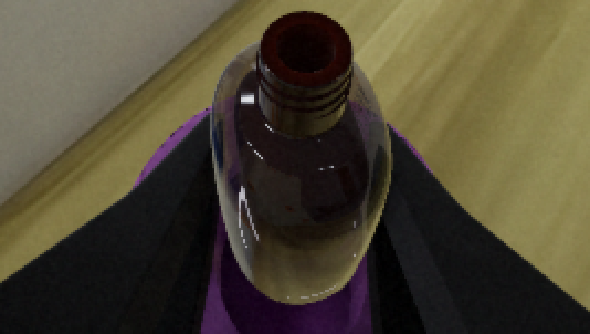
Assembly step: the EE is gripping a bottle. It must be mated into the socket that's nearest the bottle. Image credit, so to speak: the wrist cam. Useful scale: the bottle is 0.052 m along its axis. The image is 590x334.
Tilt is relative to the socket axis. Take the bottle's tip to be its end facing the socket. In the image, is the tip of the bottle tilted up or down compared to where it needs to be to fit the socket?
down
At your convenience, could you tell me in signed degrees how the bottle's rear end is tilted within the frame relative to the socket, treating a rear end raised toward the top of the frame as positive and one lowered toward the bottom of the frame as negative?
+6°
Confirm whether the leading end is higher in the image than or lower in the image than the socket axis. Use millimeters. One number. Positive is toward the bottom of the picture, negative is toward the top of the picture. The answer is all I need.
-4.2
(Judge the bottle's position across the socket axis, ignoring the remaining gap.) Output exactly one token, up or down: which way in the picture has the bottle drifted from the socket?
up
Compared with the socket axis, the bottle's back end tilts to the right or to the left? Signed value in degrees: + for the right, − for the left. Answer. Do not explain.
0
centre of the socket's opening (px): (288, 247)
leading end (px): (292, 212)
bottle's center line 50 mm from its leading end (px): (305, 57)
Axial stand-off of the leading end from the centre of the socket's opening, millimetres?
Hard to tell when looking along the axis: about 0 to 11 mm. A look from the side would help.
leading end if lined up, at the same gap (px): (290, 236)
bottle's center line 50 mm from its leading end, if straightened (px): (307, 96)
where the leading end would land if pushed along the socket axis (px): (290, 224)
